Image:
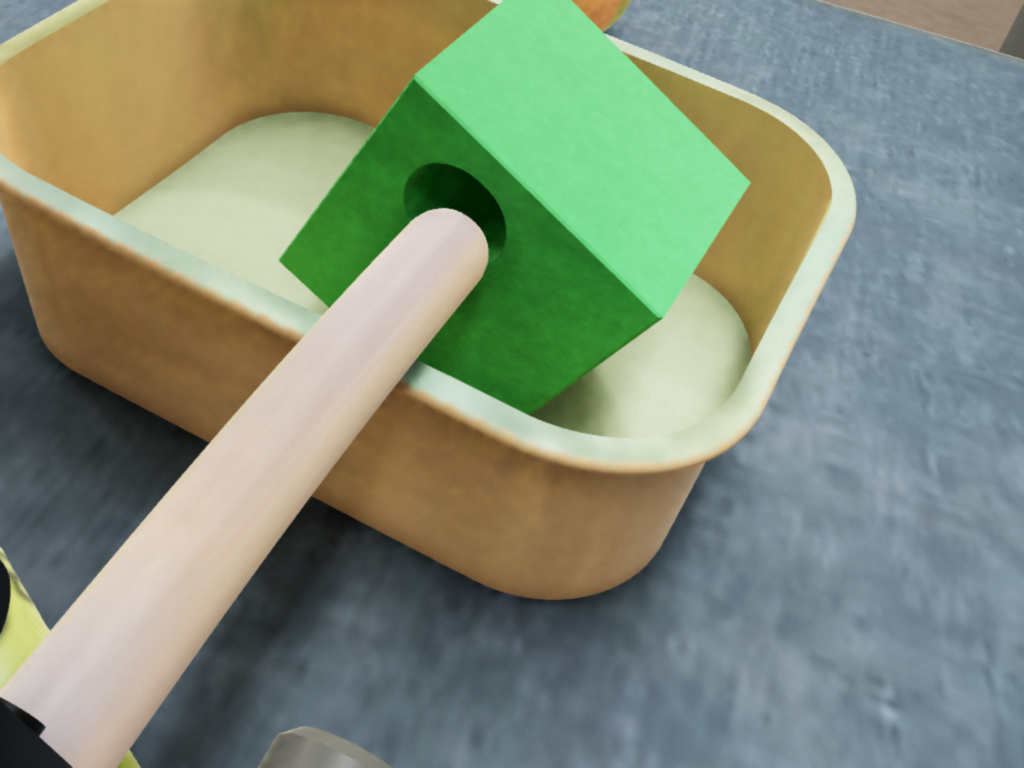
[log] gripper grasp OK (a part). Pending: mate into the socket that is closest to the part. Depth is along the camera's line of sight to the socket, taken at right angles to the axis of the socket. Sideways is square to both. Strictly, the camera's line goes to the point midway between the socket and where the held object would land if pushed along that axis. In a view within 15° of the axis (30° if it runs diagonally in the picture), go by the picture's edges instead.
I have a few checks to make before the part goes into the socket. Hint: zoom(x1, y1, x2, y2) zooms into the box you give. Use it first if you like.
zoom(230, 70, 570, 410)
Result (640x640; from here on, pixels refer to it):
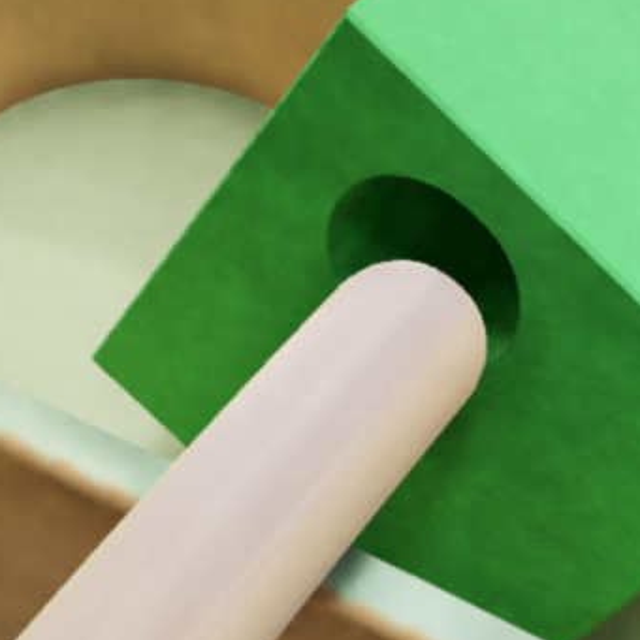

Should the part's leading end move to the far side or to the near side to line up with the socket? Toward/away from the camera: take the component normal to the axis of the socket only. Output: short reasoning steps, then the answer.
Leading end at (427, 314), socket at (421, 274)
Gap along the axis ≈ 5.9 mm
Pushed straight in, it lands at (458, 281)
Its miss has a component of 20.0 px to the near side
Scale that way ≈ 7.64 px/mm
Offset = 20.0 / 7.64 = 2.6 mm
Final answer: far side

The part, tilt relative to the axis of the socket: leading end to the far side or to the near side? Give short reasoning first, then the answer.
Leading end at (427, 314)
30 mm back along its center line: (272, 506)
If it were straight, that would be at (248, 506)
The difference has a component of 14.7 px to the near side
At about 7.48 px/mm, that's 14.7 / 7.48 = 2.0 mm
Its tail end leans asin(2.0 / 30) = 4° that way, so its leading end points to the far side
Final answer: far side

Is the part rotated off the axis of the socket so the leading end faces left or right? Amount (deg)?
left, 3°

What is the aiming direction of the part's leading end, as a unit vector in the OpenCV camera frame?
[0.39, -0.61, 0.69]
